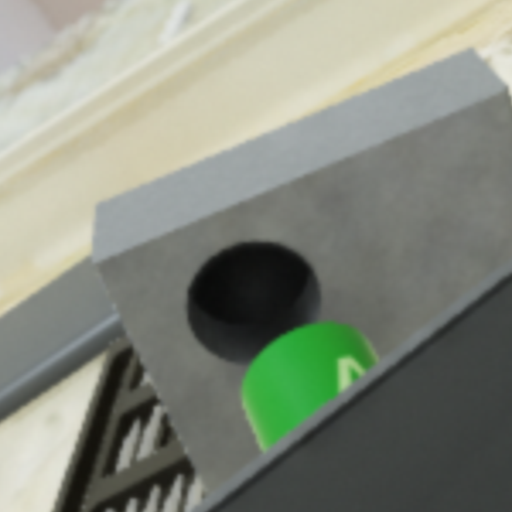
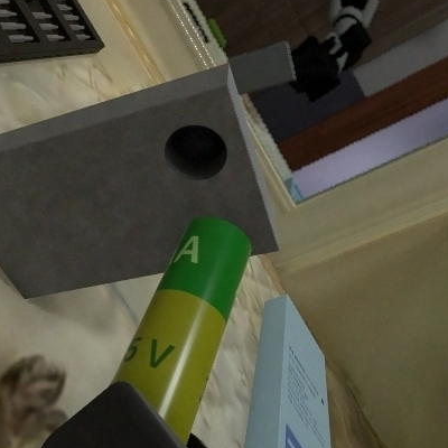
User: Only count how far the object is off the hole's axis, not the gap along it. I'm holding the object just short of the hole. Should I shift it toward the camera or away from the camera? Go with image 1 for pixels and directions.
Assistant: I should shift it away from the camera.
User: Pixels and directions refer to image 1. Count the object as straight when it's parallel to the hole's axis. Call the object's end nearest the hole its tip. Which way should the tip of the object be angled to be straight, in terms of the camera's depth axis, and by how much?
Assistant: Away from the camera, 18°
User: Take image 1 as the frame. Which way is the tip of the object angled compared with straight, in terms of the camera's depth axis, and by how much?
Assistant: Toward the camera, 18°
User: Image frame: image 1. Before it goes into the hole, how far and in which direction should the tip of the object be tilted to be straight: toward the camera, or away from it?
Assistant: 18° away from the camera
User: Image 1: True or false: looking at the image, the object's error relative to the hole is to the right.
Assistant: True
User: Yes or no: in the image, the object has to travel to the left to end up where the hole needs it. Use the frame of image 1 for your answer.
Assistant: Yes
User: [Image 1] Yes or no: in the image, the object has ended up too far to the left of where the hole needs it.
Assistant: No
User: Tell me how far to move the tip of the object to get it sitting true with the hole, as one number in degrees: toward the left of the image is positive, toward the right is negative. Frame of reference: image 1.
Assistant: -10°
